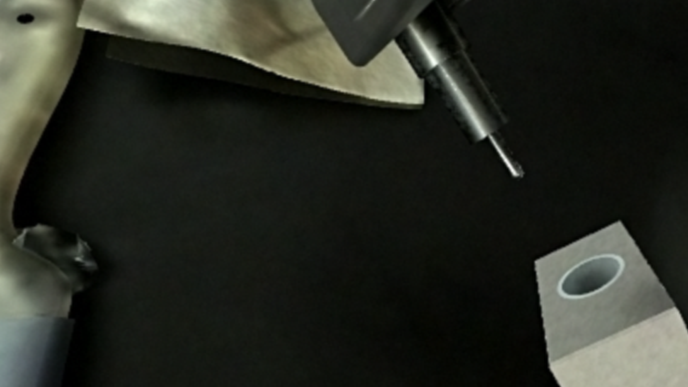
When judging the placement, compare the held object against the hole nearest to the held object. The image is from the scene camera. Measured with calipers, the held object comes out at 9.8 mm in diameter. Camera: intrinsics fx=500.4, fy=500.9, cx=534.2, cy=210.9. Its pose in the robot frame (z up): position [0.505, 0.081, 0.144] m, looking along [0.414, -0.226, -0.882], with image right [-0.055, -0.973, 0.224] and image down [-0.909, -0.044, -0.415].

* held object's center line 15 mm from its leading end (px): (470, 101)
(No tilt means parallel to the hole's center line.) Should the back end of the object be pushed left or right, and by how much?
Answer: Right, 4.9°
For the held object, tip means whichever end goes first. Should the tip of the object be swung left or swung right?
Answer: It should be swung left.
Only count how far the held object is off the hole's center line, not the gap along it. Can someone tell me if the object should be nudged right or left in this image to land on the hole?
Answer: It should be nudged right.
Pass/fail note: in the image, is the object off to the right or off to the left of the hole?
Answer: Off to the left
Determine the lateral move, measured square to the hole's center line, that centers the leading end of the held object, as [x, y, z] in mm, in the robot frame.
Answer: [6.6, -3.6, -4.6]
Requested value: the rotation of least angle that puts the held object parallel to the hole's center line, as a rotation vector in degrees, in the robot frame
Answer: [5, -4, -2]
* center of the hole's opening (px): (590, 275)
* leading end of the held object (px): (519, 178)
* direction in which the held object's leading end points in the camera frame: [0.52, 0.82, 0.24]
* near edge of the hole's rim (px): (597, 289)
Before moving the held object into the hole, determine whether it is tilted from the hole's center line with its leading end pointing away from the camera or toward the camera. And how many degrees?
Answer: 4.2 deg toward
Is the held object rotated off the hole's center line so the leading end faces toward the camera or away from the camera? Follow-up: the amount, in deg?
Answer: 4.2 deg toward
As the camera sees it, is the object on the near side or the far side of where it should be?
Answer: the near side
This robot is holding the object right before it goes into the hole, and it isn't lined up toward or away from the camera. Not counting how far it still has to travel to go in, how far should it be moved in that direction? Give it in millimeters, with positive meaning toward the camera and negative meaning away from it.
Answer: -8.2 mm
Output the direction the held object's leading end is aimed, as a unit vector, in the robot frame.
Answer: [-0.67, -0.60, -0.44]
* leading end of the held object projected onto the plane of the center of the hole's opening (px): (583, 302)
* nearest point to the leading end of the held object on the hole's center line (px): (532, 160)
